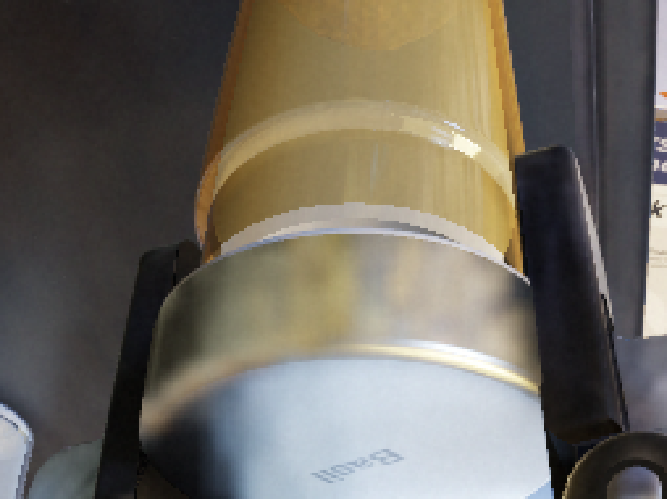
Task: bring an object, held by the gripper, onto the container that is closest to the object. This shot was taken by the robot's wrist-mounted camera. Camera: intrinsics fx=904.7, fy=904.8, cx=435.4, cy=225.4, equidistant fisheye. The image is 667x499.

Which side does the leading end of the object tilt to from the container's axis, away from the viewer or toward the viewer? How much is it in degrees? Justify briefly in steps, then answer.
If it were straight, the object would be seen about 56° from end-on
It's seen about 58° from end-on
Its tail end leans 58 - 56 = 2° away from the viewer, so its leading end points toward the viewer
Final answer: 2° toward

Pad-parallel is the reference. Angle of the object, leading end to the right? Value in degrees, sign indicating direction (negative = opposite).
-1

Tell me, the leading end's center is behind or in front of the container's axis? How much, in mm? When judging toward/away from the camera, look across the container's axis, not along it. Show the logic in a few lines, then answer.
Leading end at (356, 355), container at (362, 244)
Gap along the axis ≈ 19.2 mm
Pushed straight on, it lands at (361, 224)
Its miss has a component of 19.9 px toward the viewer
Scale that way ≈ 5.35 px/mm
Offset = 19.9 / 5.35 = 3.7 mm
Final answer: 3.7 mm in front

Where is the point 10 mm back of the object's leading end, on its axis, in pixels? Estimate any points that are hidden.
(357, 437)

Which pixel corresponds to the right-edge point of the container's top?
(527, 250)

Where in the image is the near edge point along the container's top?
(367, 118)

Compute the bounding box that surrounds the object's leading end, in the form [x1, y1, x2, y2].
[153, 225, 558, 444]

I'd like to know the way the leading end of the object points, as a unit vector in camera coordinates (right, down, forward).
[-0.05, -0.77, 0.64]
